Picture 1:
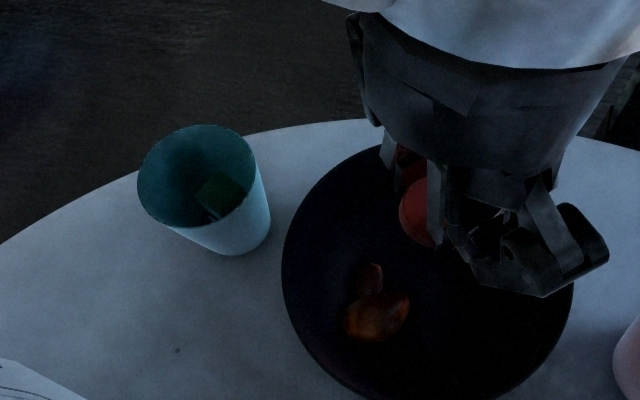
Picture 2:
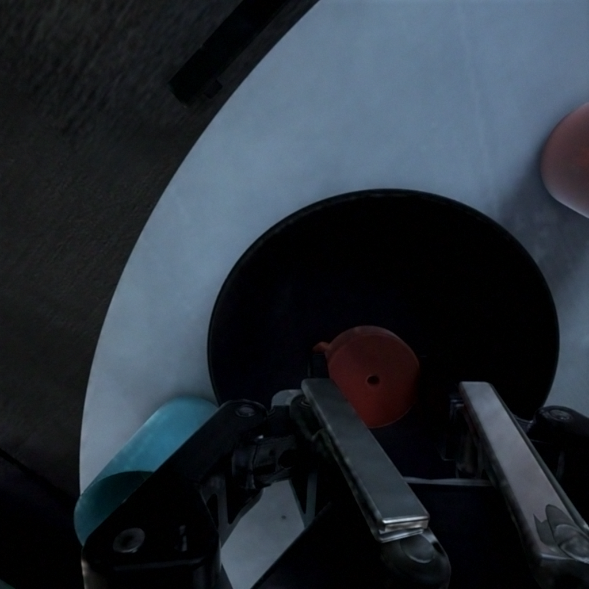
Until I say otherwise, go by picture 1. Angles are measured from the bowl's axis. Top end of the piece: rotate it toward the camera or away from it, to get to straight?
Toward

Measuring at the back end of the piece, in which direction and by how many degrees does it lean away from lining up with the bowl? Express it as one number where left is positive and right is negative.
-11.9°

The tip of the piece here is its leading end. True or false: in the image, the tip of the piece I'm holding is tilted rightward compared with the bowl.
False

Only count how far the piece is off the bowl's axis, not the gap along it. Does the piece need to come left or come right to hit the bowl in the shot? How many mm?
Left, 6.1 mm

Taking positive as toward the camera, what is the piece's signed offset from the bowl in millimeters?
-15.6 mm

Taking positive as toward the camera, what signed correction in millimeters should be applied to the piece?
+15.6 mm
